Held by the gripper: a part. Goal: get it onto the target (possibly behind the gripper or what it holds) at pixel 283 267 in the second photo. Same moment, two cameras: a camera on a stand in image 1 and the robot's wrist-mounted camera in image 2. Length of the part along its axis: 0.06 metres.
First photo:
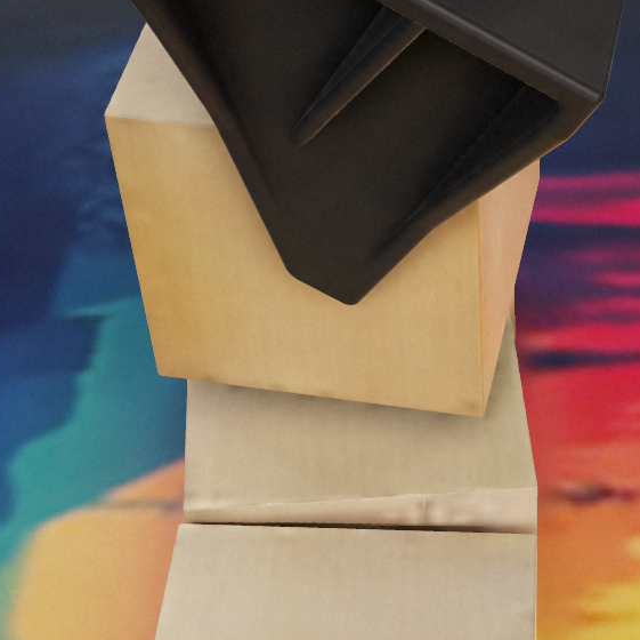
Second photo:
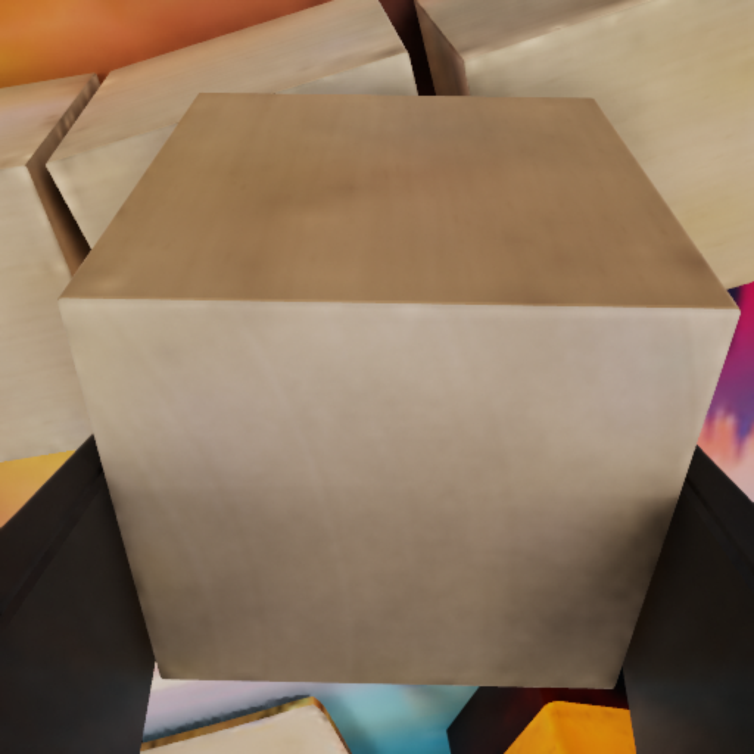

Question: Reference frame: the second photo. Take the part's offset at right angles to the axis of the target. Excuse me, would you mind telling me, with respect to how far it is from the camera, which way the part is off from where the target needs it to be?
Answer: Too near the camera
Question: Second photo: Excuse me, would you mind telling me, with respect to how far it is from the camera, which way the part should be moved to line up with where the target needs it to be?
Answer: Farther from the camera
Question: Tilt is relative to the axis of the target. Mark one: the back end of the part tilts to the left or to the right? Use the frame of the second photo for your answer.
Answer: left
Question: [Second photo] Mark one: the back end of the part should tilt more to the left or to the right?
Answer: right
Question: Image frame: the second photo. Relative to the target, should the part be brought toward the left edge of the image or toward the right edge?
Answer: It should be brought toward the left edge.
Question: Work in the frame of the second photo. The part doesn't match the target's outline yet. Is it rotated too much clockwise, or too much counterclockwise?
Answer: It's rotated too much clockwise.
